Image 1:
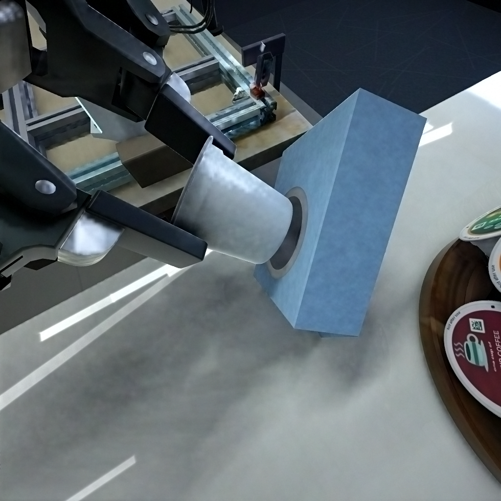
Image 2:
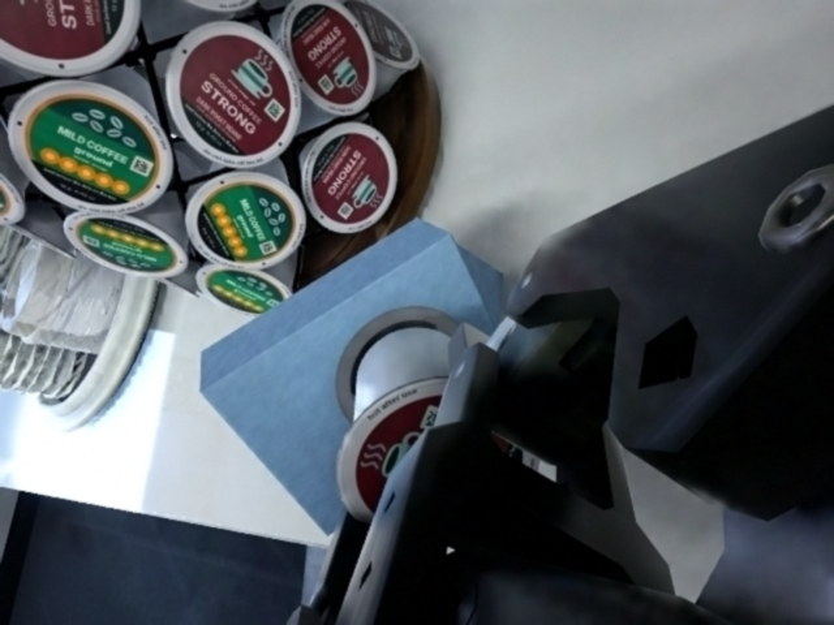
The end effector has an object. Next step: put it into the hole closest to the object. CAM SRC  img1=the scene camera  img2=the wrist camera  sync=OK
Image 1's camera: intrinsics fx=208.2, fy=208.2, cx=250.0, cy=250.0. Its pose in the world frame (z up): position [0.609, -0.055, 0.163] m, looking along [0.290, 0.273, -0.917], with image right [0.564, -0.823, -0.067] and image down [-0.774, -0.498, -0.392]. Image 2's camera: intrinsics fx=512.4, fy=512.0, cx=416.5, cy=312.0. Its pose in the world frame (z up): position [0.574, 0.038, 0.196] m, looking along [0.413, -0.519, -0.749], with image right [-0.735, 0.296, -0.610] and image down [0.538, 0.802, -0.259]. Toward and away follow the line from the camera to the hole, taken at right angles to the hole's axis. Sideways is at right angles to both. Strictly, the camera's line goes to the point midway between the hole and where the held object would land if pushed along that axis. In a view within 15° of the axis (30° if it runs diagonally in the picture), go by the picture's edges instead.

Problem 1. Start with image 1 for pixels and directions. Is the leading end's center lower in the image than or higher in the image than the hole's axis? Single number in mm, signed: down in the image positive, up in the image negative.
0.8
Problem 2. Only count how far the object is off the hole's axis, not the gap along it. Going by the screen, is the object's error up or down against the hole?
The error is down on the screen.
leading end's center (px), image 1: (272,232)
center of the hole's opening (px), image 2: (408,376)
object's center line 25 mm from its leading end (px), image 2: (426,422)
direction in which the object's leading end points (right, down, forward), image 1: [0.87, 0.38, 0.30]
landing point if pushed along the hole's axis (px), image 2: (405,367)
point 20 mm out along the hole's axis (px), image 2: (430,404)
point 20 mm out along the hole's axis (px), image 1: (247,224)
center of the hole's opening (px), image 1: (283,233)
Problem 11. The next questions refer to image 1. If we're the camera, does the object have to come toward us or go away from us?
away from us
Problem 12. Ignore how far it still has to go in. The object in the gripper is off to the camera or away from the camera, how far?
To the camera, 3.2 mm.
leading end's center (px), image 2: (413,377)
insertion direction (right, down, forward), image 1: [0.95, 0.20, 0.23]
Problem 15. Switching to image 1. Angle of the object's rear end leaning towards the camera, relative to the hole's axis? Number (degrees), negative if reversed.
3
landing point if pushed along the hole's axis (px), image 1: (284,235)
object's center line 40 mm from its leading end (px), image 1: (197,195)
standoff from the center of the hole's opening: 7.1 mm
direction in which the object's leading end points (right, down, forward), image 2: [-0.15, -0.38, 0.91]
